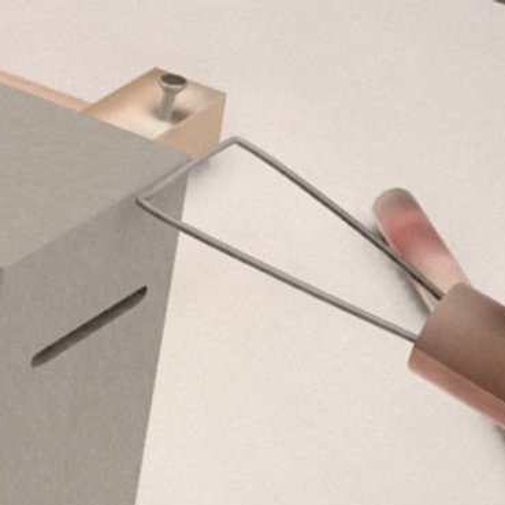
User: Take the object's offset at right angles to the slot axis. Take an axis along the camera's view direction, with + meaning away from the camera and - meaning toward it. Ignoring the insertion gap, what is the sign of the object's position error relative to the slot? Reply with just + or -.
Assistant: +

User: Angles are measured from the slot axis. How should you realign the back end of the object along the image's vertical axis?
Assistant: Tilt it up

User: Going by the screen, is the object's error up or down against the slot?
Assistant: The error is up on the screen.

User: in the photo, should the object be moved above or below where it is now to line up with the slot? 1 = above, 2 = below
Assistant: 2

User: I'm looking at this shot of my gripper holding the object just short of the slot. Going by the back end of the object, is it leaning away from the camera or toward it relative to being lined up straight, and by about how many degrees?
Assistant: Away from the camera, 8°
